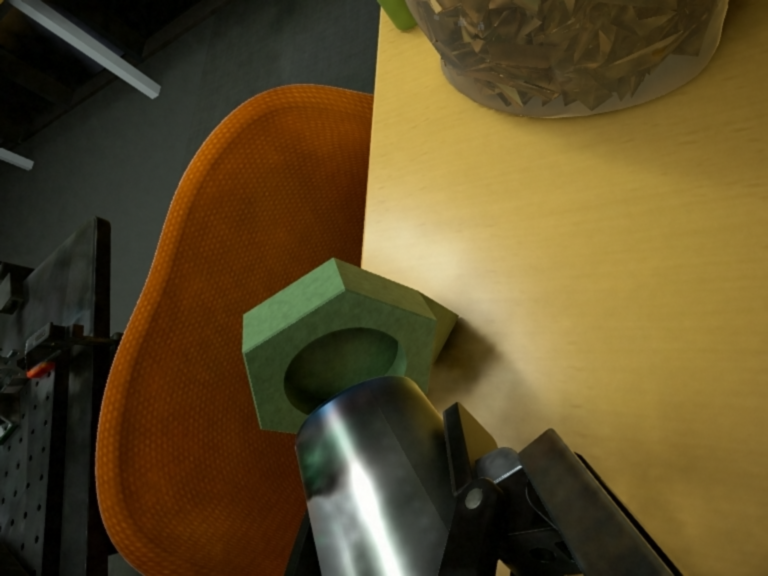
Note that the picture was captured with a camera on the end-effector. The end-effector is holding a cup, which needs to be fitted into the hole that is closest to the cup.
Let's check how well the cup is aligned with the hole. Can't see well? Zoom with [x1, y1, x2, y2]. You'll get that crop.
[160, 226, 510, 576]
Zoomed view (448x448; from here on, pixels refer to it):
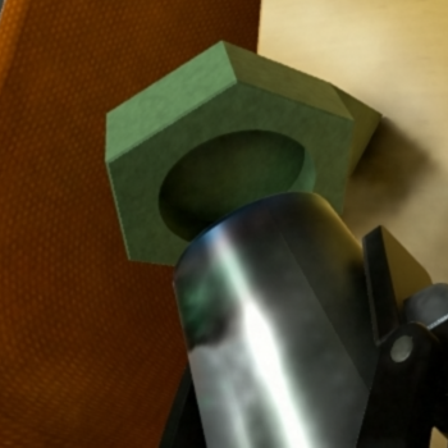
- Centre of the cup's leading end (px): (253, 241)
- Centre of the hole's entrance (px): (240, 192)
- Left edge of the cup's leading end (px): (173, 281)
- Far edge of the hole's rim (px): (253, 241)
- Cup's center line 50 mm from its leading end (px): (331, 411)
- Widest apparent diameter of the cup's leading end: 170 px
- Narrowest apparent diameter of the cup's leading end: 71 px
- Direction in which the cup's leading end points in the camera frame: [-0.44, -0.65, 0.62]
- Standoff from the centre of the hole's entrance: 21.3 mm
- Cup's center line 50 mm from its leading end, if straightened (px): (300, 412)
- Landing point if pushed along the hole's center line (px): (239, 193)

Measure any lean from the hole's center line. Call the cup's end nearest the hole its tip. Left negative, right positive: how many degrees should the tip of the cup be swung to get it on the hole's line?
9°

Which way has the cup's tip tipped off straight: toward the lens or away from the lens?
Toward the lens, by 13°.

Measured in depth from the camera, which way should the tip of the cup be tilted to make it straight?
Away from the camera

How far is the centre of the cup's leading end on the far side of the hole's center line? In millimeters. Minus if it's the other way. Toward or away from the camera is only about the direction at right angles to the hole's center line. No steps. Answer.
0.1

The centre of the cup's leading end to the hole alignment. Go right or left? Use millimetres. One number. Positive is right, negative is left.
0.3
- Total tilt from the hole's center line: 15 degrees
